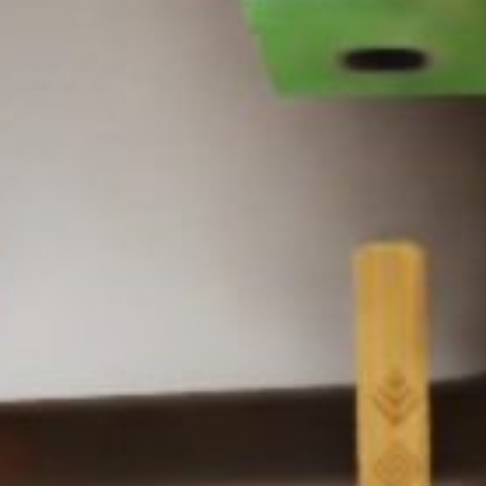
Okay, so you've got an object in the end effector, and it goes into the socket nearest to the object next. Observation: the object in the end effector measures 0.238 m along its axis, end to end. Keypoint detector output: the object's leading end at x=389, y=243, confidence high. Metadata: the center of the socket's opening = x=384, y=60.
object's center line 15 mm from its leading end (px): x=392, y=395
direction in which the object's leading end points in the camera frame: [-0.02, -1.00, 0.00]
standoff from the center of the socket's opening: 17.2 mm
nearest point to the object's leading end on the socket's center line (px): x=387, y=238
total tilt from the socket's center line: 0.9°
